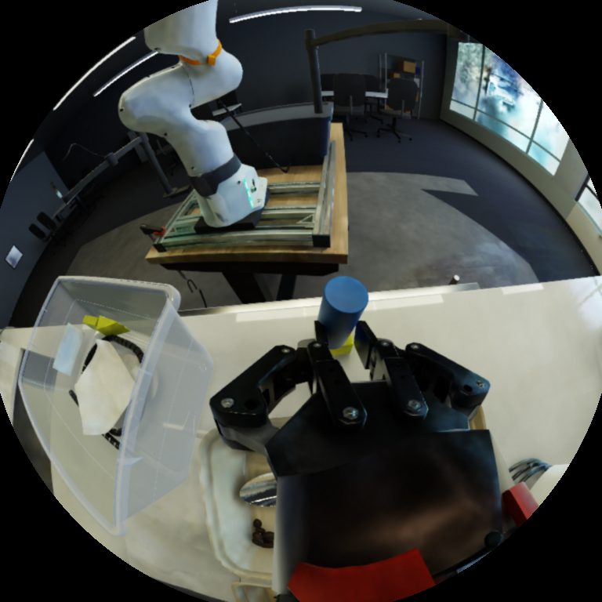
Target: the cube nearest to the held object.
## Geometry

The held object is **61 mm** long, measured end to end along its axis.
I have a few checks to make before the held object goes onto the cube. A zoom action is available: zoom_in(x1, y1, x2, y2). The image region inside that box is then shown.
zoom_in(280, 280, 380, 380)
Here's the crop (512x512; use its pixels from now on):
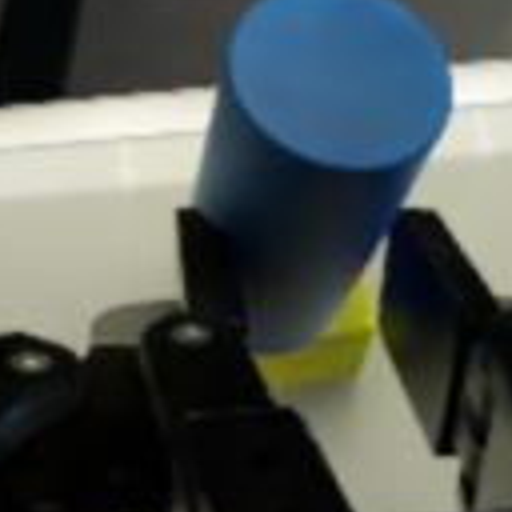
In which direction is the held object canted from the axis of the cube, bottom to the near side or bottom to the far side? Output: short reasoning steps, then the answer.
If it were straight, the held object would be seen about 22° from end-on
It's seen about 27° from end-on
Its top leans 27 - 22 = 5° to the far side, so its bottom points to the near side
Answer: Near side
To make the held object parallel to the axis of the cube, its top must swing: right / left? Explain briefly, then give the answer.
Bottom at x=262, y=275
50 mm back along its center line: x=329, y=117
If it were straight, that would be at x=265, y=133
The difference has a component of 63.6 px right
At about 7.45 px/mm, that's 63.6 / 7.45 = 8.5 mm
Its top leans asin(8.5 / 50) = 10° that way, so its bottom points left
Answer: Left
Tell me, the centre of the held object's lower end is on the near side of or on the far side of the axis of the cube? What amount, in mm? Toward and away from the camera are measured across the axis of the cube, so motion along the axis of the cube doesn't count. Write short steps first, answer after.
Bottom at x=262, y=275, cube at x=286, y=268
Gap along the axis ≈ 5.9 mm
Pushed straight on, it lands at x=261, y=287
Its miss has a component of 20.0 px to the near side
Scale that way ≈ 5.19 px/mm
Offset = 20.0 / 5.19 = 3.9 mm
Answer: Near side, 3.9 mm
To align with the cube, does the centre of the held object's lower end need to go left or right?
Right
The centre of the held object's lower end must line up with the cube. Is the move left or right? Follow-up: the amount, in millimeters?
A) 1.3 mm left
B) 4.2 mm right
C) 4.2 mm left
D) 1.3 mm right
B
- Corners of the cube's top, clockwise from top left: x=197, y=210, x=347, y=187, x=378, y=330, x=219, y=354
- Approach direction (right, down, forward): [0.11, 0.51, 0.85]
